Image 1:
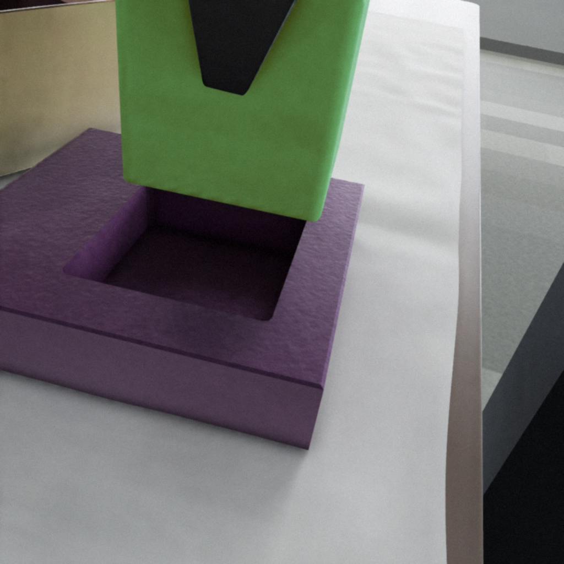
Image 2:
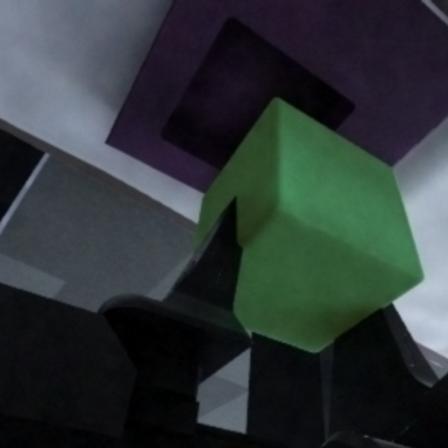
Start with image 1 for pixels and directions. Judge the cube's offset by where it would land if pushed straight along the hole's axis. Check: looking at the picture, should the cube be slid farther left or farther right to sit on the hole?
Farther left

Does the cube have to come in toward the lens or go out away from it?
in

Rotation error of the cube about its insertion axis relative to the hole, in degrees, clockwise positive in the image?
-1.6
